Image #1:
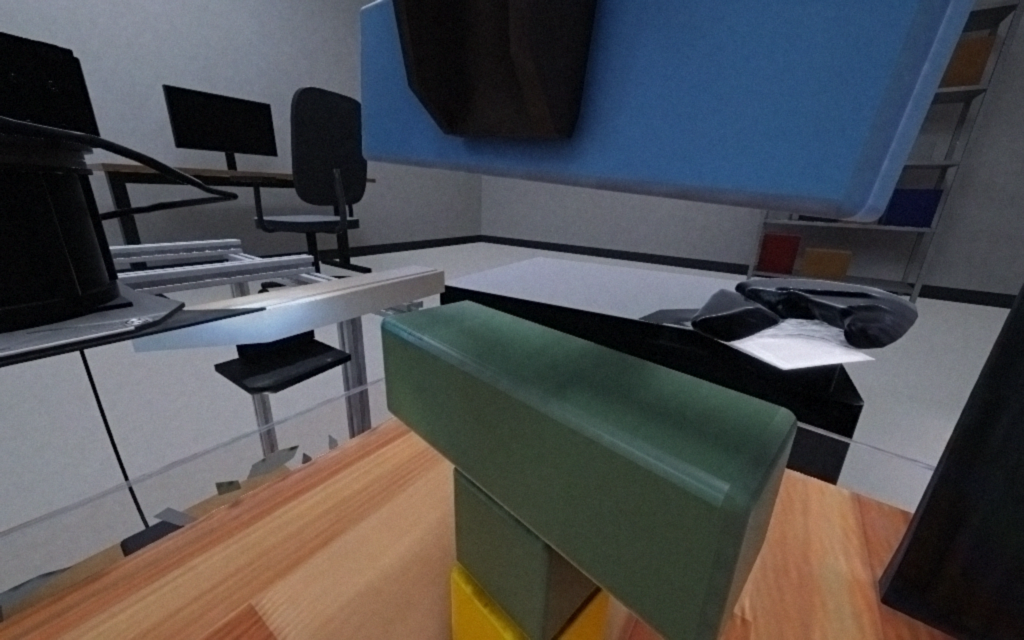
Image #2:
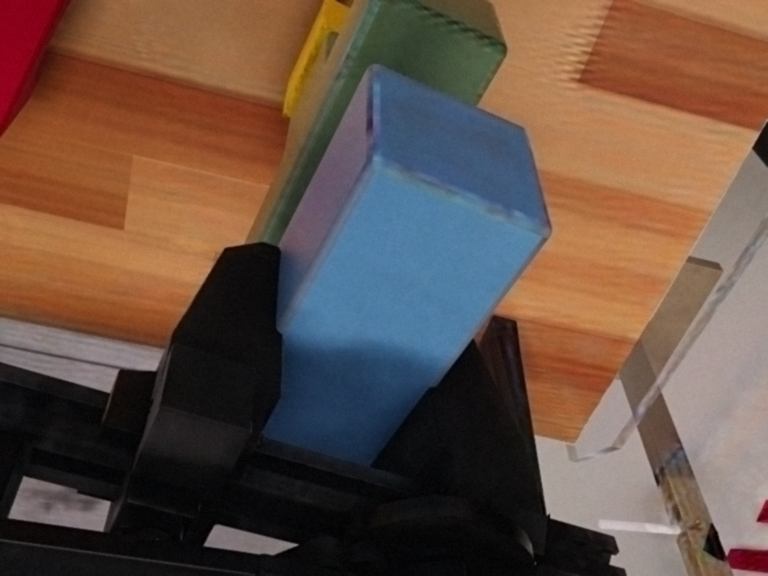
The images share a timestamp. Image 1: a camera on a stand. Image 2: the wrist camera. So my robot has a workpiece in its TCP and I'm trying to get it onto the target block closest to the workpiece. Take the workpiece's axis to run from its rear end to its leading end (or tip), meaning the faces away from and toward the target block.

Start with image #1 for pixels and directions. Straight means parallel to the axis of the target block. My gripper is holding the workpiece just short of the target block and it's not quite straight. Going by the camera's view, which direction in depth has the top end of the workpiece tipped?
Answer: Toward the camera
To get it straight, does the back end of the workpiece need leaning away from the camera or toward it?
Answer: Away from the camera
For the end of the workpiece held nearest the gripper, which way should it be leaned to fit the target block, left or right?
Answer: left
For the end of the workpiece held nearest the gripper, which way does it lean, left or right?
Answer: right
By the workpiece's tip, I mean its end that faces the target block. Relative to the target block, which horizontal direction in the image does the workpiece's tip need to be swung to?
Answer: Right
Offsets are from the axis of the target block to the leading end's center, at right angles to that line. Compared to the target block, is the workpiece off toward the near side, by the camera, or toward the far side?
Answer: Toward the near side, 2.1 mm.
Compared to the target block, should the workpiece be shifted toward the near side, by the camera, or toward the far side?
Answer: Toward the far side, 2.1 mm.
